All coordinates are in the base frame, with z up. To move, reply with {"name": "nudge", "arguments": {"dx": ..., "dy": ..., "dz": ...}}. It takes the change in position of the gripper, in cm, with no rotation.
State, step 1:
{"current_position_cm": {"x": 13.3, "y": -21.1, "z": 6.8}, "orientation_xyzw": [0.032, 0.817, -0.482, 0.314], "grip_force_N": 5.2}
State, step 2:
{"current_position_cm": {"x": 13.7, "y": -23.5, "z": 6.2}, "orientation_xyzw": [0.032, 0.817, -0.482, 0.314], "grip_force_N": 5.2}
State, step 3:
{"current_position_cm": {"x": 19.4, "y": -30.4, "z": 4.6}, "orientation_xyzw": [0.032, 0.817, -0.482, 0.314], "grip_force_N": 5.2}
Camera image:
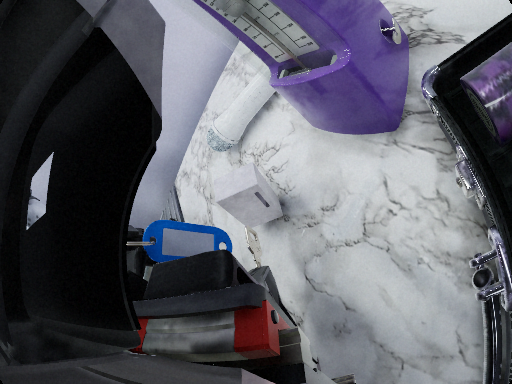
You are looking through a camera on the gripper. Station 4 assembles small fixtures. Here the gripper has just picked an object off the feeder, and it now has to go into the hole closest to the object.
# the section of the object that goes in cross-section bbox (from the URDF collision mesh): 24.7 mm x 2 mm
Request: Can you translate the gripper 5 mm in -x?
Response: {"name": "nudge", "arguments": {"dx": -0.5, "dy": 0.0, "dz": 0.0}}

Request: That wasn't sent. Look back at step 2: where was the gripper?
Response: {"x": 13.7, "y": -23.5, "z": 6.2}
